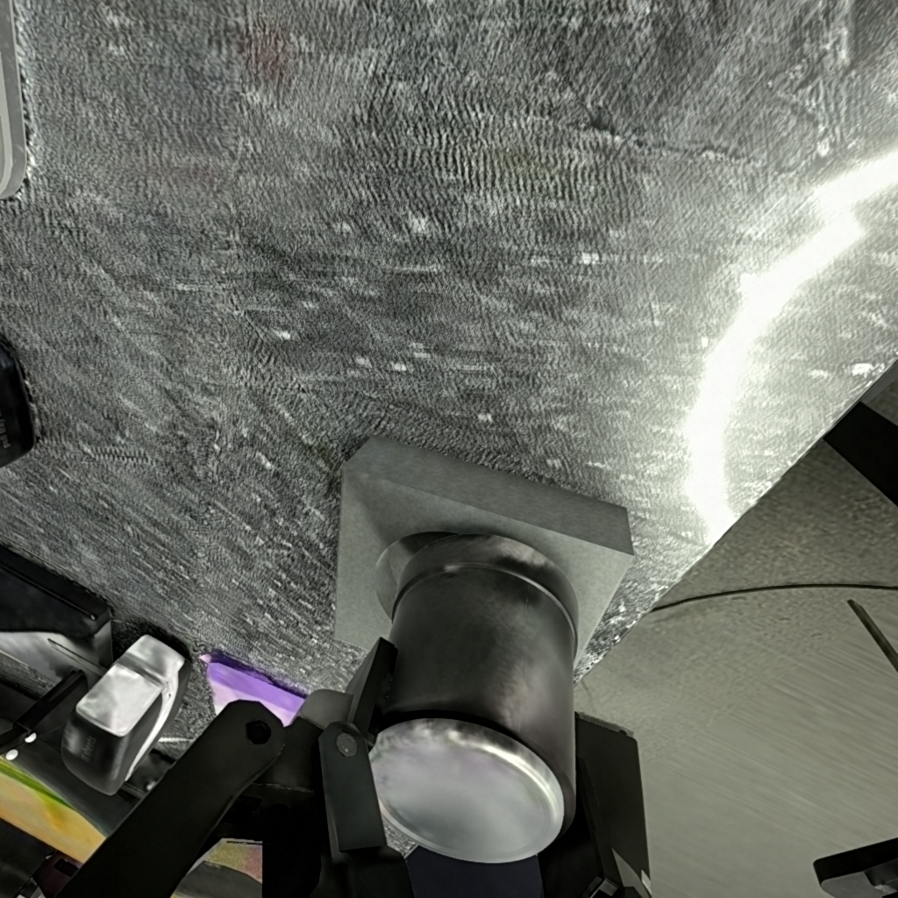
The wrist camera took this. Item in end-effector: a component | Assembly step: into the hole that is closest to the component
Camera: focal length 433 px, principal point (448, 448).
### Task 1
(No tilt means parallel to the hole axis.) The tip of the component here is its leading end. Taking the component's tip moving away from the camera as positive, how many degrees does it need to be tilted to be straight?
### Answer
-5.6°
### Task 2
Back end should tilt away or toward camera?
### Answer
away
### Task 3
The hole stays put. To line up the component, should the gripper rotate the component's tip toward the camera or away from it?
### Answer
Rotate the tip 5.6° toward the camera.
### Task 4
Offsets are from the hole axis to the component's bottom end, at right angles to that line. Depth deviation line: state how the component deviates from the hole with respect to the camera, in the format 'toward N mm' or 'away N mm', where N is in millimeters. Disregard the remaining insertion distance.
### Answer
toward 13 mm
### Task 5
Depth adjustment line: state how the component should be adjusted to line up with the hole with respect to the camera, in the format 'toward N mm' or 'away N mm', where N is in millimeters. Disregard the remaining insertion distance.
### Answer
away 13 mm
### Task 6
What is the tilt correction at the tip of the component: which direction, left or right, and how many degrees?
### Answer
Right, 3.4°
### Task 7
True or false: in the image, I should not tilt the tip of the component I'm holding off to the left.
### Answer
True
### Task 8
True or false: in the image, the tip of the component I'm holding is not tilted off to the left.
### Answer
False
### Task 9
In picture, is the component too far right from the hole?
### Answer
Yes
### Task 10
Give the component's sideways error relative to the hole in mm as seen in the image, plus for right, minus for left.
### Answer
+13 mm
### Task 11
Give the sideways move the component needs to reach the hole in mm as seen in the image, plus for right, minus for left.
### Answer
-13 mm
